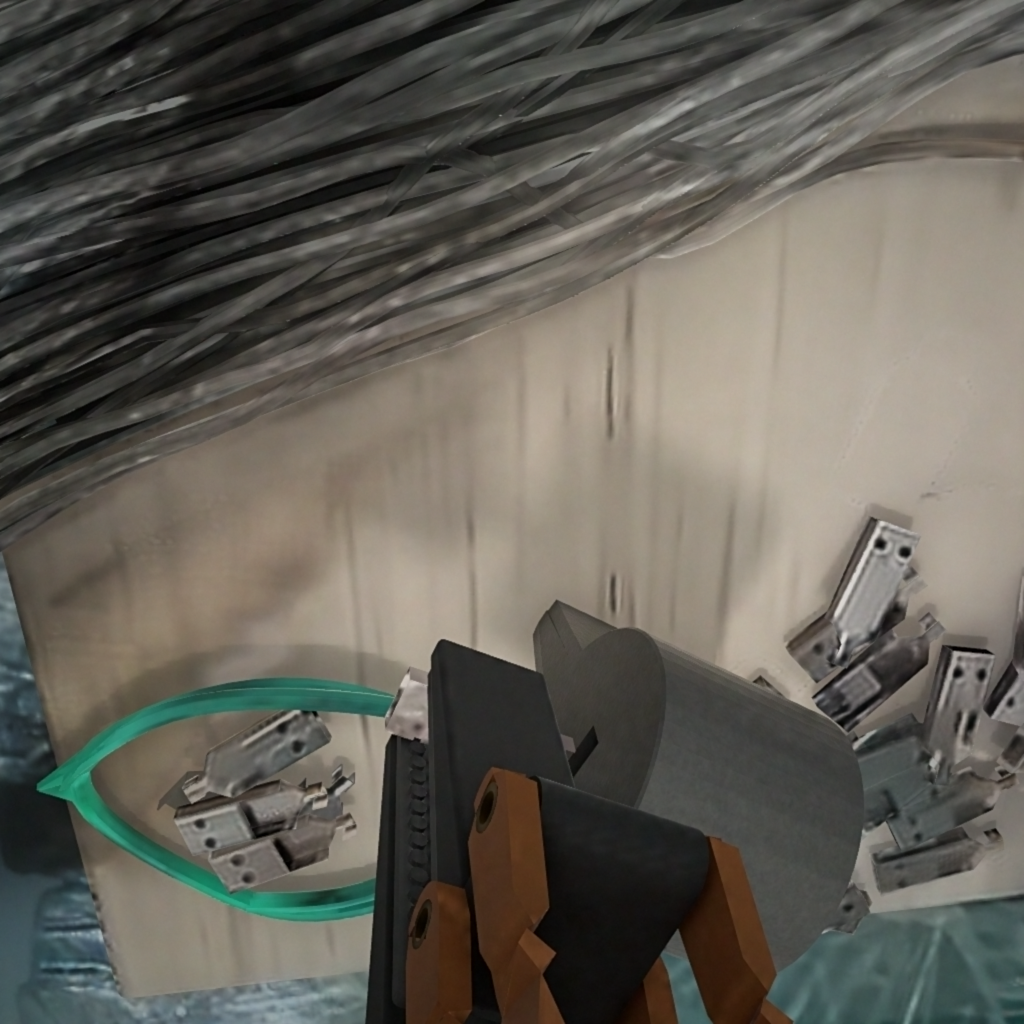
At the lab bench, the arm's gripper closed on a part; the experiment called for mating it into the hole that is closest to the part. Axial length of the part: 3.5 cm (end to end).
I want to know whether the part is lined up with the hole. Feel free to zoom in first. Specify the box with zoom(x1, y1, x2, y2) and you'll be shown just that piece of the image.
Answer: zoom(380, 520, 720, 860)
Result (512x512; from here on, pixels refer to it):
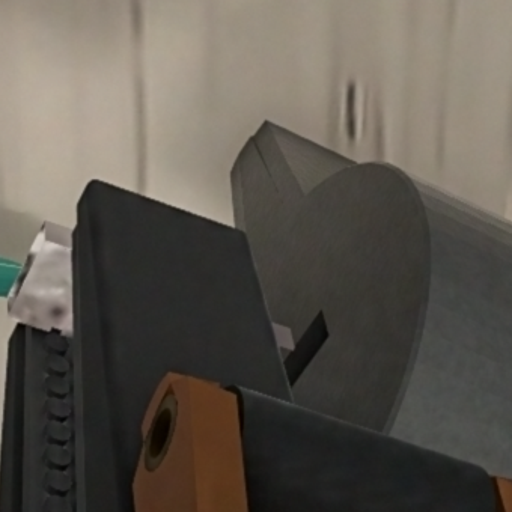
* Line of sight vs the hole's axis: 64°
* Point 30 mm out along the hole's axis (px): [91, 273]
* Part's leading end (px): [284, 350]
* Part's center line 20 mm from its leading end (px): [140, 304]
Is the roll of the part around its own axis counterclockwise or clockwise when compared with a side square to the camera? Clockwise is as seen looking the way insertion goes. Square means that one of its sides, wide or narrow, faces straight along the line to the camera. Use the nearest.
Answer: Clockwise
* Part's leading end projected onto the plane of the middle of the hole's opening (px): [300, 357]
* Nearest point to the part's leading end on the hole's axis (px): [282, 353]
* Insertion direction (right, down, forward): [0.86, 0.42, 0.30]
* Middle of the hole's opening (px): [297, 360]
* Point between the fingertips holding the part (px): [128, 302]
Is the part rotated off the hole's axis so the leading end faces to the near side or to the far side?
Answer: Near side
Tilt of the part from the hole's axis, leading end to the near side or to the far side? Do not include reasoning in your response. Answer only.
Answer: Near side
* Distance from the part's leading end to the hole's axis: 1 mm
